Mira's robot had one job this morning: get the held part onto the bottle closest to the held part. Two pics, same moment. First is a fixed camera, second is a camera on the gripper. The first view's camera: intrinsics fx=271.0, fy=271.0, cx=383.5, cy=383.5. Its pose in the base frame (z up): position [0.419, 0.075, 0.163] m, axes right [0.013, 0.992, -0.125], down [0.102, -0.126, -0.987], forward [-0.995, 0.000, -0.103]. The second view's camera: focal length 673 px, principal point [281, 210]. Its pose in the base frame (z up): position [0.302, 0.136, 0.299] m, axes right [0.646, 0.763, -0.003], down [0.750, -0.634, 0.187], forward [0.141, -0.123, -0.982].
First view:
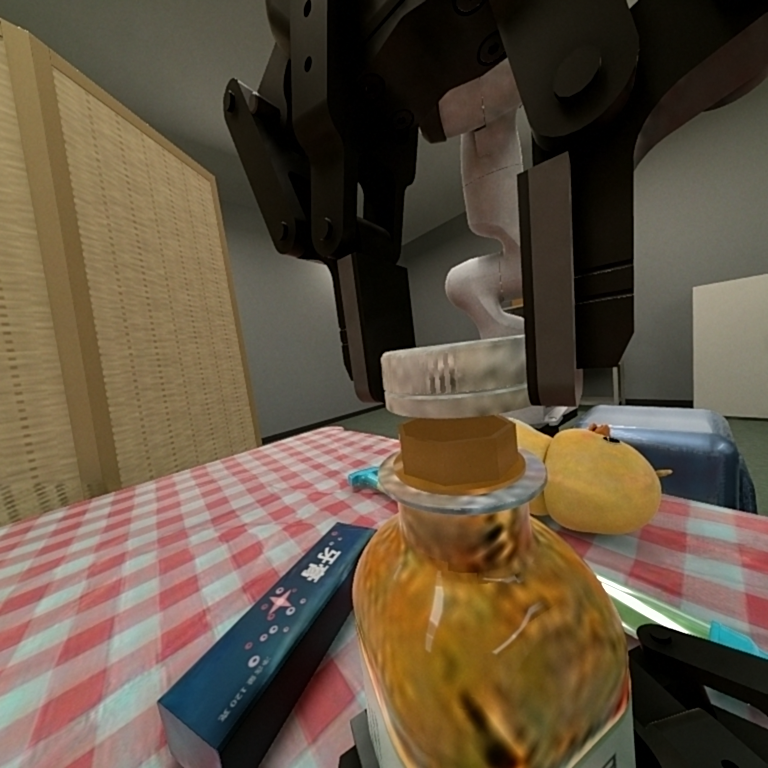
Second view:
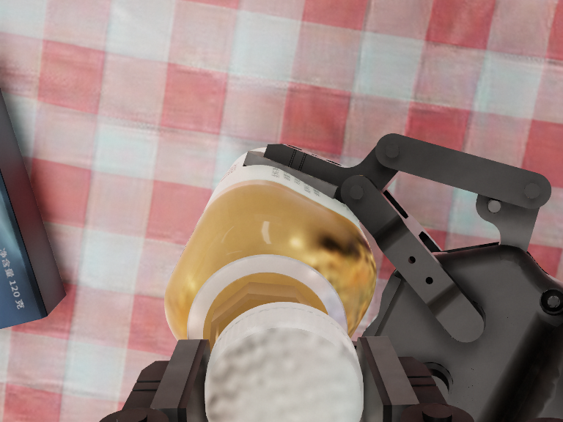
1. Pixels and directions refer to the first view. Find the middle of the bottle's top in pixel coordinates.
[451, 423]

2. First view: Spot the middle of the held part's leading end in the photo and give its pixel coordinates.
[459, 399]

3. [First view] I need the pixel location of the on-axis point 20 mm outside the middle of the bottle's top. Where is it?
[443, 347]

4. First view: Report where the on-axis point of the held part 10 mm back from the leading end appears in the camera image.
[455, 358]

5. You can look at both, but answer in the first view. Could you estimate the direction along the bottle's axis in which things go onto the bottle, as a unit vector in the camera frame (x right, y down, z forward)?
[0.13, 0.99, 0.10]

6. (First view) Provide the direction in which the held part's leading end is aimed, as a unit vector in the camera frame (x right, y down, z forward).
[0.12, 0.99, 0.11]

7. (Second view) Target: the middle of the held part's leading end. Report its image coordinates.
[283, 373]

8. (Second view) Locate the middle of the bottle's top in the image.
[266, 350]

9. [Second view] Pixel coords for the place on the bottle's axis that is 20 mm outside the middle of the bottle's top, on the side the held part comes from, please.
[264, 386]

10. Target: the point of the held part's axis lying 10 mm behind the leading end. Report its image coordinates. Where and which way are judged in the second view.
[284, 392]

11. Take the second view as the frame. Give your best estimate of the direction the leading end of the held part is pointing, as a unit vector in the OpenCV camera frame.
[0.00, -0.19, 0.98]

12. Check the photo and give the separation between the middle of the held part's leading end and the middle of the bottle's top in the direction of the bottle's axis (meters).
0.007

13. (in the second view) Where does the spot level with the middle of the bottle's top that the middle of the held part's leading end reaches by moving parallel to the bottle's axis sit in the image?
[283, 361]

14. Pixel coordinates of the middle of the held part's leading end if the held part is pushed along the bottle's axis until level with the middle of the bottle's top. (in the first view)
[462, 428]

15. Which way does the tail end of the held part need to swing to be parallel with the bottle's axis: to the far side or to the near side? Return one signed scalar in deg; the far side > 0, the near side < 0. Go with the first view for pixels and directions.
0

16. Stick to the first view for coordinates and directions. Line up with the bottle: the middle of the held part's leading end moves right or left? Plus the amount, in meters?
0.003 m left

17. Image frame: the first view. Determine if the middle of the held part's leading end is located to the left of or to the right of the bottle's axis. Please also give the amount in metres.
0.003 m right

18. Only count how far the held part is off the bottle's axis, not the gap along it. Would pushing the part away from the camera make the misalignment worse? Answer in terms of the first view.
No

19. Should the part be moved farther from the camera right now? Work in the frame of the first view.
Yes
